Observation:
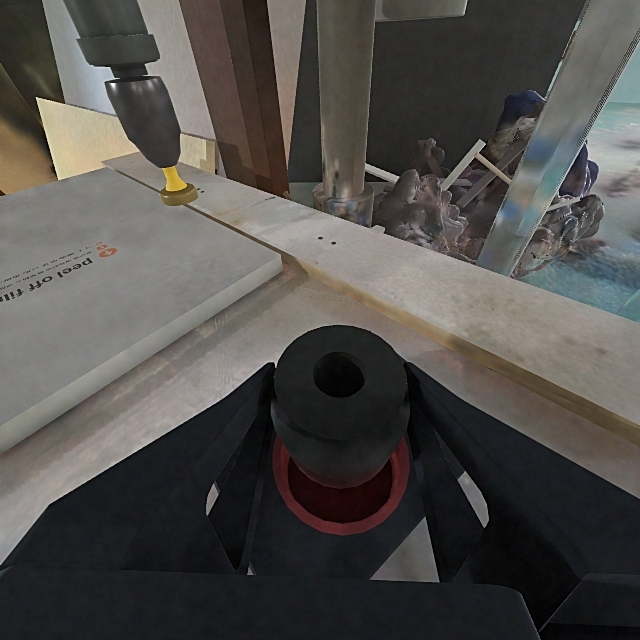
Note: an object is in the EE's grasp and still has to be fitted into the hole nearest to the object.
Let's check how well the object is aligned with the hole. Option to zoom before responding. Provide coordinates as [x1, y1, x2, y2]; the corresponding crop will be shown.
[170, 330, 450, 610]
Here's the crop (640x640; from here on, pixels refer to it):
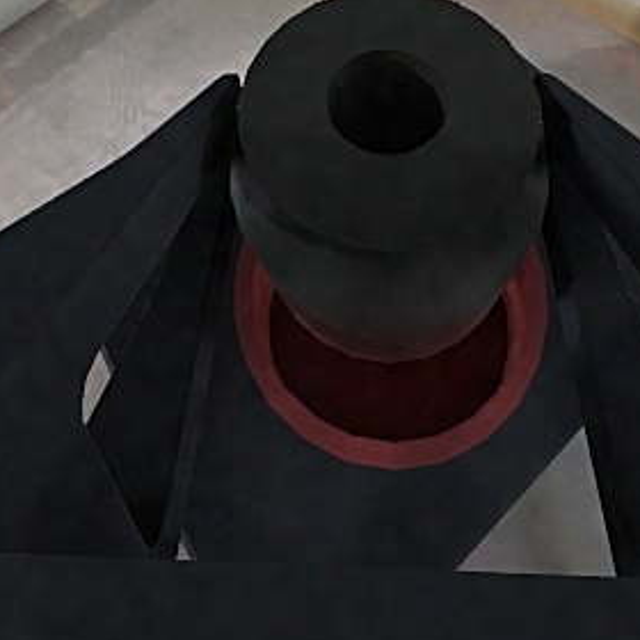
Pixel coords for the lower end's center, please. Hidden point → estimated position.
[385, 225]
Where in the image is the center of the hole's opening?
[388, 274]
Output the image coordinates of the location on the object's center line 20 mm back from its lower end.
[386, 179]
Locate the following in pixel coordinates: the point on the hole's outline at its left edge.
[253, 267]
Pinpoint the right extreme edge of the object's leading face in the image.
[508, 230]
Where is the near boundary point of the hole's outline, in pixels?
[385, 442]
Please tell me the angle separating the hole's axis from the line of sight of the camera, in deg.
19
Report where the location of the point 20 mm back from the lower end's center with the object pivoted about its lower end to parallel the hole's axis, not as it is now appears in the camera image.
[386, 179]
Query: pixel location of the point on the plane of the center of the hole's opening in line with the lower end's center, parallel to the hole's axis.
[385, 227]
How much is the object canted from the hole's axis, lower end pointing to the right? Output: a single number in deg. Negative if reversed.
0
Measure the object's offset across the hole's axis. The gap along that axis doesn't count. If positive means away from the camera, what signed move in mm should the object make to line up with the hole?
-9 mm
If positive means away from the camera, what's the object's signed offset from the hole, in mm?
+9 mm
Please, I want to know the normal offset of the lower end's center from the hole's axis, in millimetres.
9
